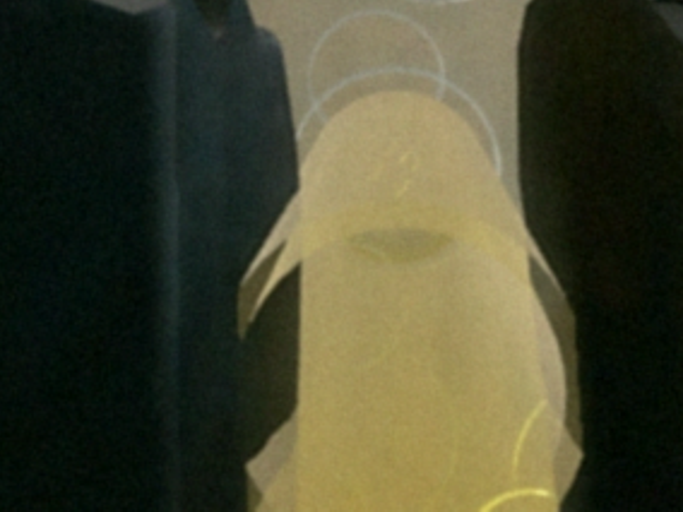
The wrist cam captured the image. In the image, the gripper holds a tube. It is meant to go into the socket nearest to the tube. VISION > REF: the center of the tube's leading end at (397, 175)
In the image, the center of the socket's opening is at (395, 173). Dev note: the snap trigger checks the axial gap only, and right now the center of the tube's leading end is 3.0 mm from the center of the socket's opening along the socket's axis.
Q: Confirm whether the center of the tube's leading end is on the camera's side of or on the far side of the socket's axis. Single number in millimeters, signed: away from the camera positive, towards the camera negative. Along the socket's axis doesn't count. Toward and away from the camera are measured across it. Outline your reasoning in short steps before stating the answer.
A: Leading end at (397, 175), socket at (395, 173)
Gap along the axis ≈ 3.0 mm
Pushed straight in, it lands at (394, 162)
Its miss has a component of 10.1 px towards the camera
Scale that way ≈ 14.68 px/mm
Offset = 10.1 / 14.68 = 0.7 mm
Final answer: -0.7
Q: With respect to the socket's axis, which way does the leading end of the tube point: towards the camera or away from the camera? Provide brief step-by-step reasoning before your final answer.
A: Leading end at (397, 175)
50 mm back along its center line: (398, 283)
If it were straight, that would be at (464, 505)
The difference has a component of 221.8 px towards the camera
At about 22.54 px/mm, that's 221.8 / 22.54 = 9.8 mm
Its back end leans asin(9.8 / 50) = 11° that way, so its leading end points away from the camera
Final answer: Away
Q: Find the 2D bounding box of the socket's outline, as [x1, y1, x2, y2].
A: [292, 72, 495, 272]
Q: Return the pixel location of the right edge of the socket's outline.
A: (495, 151)
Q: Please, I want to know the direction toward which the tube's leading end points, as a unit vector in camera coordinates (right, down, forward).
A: [-0.02, 0.07, 1.00]
